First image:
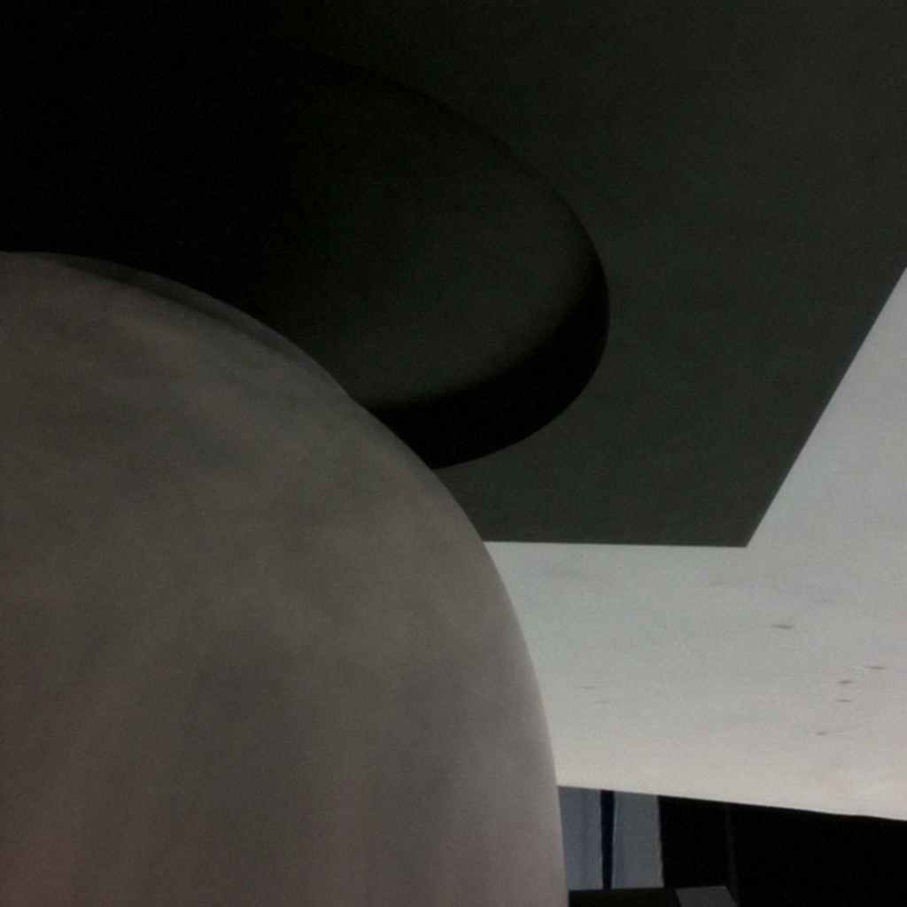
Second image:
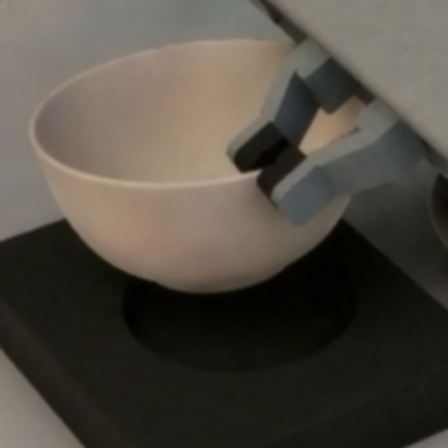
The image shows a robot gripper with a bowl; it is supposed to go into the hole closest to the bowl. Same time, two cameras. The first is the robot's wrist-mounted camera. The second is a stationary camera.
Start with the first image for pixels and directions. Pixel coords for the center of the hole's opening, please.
(278, 329)
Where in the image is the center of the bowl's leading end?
(161, 400)
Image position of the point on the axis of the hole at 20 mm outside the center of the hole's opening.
(252, 467)
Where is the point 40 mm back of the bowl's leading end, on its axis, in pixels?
(24, 724)
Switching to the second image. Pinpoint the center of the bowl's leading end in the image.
(219, 256)
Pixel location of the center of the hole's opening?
(240, 298)
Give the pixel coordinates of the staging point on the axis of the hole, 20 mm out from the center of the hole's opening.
(237, 252)
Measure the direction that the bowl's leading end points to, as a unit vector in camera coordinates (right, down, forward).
[0.08, 0.88, 0.46]
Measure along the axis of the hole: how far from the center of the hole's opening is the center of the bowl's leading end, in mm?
11 mm
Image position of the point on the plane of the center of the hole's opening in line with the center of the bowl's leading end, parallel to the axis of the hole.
(221, 280)
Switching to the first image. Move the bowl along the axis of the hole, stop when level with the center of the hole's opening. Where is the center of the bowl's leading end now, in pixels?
(178, 331)
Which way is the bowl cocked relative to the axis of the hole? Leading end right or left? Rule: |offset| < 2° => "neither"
Right
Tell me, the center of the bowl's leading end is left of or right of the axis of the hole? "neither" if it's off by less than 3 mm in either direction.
Left
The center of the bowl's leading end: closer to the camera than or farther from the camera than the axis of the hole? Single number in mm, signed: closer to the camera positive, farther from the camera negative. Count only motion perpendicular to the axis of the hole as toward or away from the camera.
-6
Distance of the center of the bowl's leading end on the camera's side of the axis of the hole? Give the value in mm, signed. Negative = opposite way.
-6
